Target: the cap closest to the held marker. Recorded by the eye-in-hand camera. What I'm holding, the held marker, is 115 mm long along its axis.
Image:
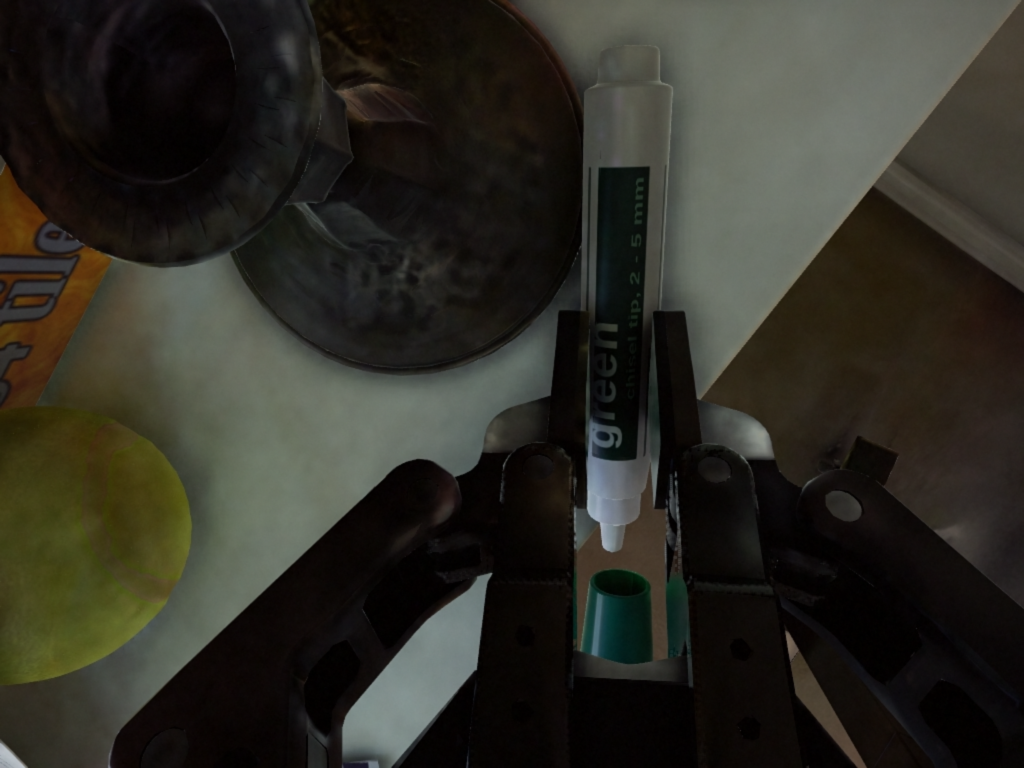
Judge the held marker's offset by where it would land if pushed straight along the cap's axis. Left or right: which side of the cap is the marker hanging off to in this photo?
left

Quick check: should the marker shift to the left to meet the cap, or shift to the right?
It should shift to the right.

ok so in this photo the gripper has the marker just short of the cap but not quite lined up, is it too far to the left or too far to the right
too far to the left

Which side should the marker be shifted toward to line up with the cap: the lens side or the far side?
the lens side

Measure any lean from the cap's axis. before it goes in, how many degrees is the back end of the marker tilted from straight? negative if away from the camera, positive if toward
+11°
